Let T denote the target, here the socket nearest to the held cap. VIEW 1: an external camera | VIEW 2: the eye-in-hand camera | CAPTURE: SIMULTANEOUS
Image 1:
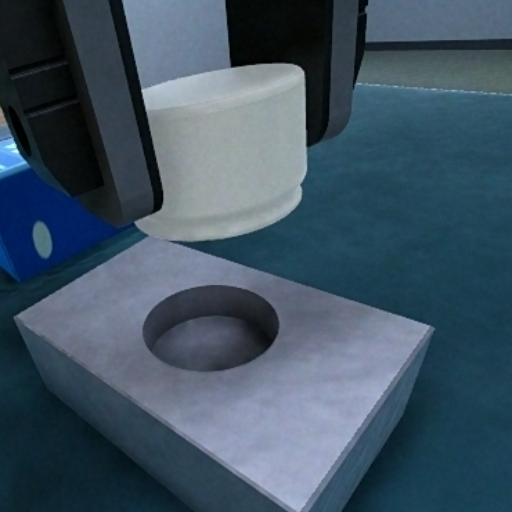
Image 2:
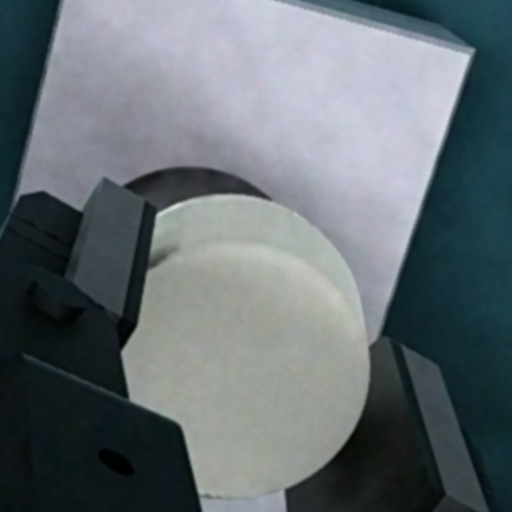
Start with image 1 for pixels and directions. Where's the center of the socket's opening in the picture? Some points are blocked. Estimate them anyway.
[208, 323]

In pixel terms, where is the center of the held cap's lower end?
[214, 203]

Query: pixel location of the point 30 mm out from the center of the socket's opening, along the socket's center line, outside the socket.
[198, 206]

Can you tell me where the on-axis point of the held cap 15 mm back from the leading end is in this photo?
[204, 112]

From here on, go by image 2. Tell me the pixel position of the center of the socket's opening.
[188, 282]

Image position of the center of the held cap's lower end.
[226, 315]

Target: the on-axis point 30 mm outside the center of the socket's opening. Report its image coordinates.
[187, 351]

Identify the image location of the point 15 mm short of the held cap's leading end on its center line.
[229, 364]

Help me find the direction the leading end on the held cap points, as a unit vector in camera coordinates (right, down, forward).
[0.03, -0.38, 0.93]

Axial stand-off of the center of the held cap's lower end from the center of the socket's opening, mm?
33 mm

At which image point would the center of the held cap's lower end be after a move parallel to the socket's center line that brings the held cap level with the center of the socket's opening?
[221, 244]

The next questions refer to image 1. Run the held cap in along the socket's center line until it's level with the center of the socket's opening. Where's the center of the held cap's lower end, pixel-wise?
[222, 340]

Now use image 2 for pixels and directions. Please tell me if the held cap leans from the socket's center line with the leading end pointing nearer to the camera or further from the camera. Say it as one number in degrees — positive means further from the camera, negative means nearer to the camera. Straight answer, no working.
-3

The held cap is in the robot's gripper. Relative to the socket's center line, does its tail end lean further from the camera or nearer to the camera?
further

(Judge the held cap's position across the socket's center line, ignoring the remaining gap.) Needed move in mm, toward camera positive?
-5 mm

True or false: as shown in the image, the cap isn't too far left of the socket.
True

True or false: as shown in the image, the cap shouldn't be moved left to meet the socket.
False

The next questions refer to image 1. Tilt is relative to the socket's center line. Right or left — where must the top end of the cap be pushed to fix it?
It must be pushed to the right.
